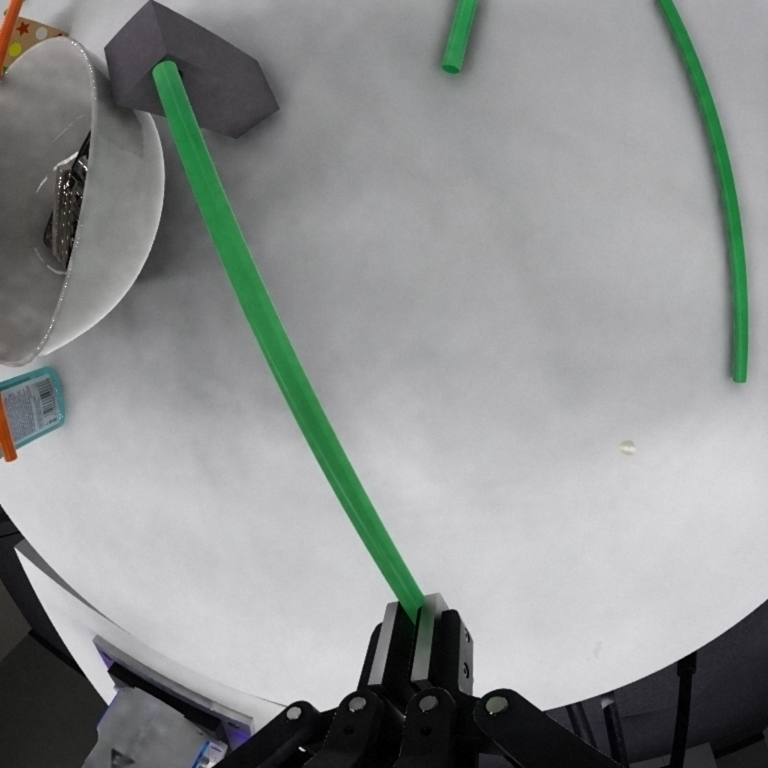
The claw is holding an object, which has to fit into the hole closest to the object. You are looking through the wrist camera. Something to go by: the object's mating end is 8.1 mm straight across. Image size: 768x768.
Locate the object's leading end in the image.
(164, 69)
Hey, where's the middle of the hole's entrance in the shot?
(169, 79)
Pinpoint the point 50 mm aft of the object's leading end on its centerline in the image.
(205, 181)
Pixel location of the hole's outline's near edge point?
(166, 71)
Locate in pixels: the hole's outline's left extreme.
(155, 85)
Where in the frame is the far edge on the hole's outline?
(172, 87)
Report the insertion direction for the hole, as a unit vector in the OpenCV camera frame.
[-0.40, -0.90, -0.20]
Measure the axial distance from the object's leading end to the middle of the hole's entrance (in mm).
2.1 mm
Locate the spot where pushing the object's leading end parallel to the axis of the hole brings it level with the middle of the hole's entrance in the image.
(163, 65)
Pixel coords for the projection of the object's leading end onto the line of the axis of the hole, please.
(170, 83)
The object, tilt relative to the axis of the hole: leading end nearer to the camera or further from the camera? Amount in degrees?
further, 2 degrees
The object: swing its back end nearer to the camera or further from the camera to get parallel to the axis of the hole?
further
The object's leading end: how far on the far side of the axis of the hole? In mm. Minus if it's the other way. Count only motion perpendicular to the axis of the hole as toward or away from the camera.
-8.6
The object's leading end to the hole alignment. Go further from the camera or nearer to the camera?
further
